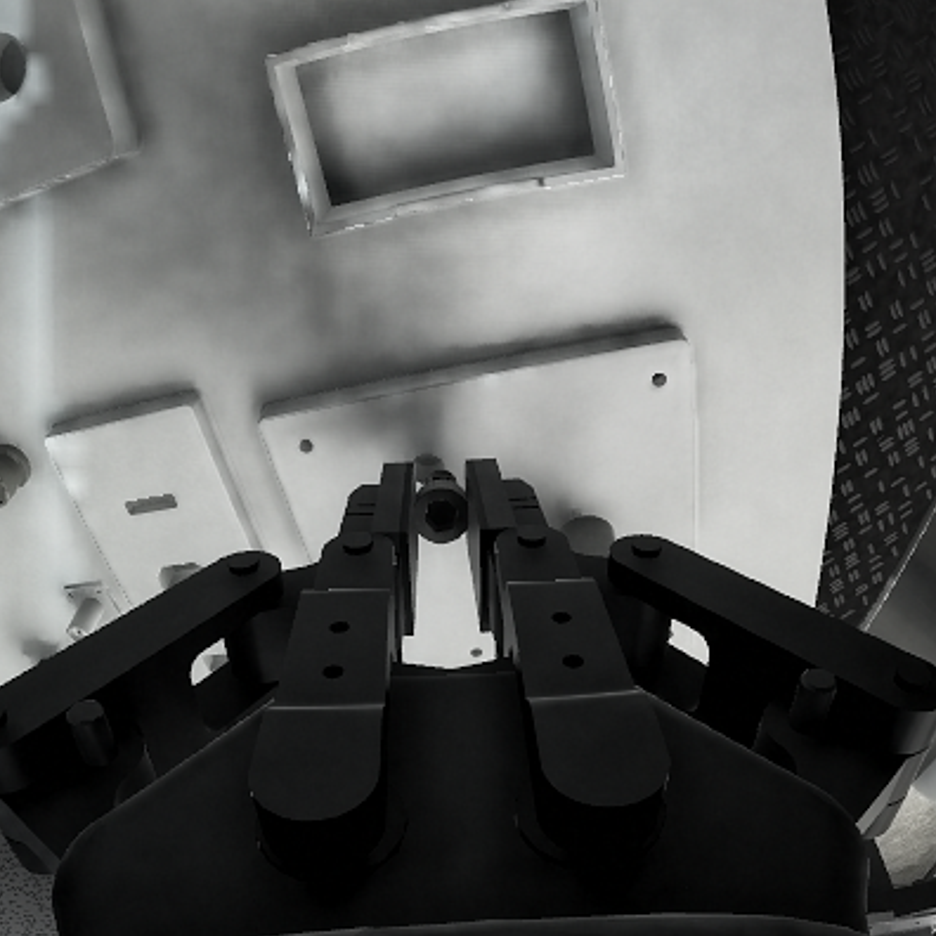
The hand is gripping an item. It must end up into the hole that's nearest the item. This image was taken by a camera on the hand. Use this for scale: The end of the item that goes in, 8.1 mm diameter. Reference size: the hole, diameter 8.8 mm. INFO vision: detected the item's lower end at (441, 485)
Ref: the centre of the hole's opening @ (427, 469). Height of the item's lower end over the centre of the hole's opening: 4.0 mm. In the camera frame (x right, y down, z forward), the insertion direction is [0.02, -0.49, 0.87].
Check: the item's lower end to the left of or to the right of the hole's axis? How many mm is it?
right, 4 mm

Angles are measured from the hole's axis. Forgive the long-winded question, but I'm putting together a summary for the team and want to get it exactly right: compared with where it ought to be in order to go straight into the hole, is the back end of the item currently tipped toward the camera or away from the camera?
Toward

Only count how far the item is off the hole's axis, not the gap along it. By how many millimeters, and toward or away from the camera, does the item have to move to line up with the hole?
2 mm toward the camera.

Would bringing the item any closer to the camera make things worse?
No

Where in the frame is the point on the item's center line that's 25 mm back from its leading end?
(441, 512)

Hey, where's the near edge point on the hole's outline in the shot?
(427, 454)

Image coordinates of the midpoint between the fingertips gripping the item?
(441, 513)

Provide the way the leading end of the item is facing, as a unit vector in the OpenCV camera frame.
[0.02, -0.17, 0.98]

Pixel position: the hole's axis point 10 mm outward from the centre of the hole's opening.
(426, 491)

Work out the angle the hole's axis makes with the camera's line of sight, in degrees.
32 degrees

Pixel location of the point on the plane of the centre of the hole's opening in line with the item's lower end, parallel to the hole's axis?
(441, 476)
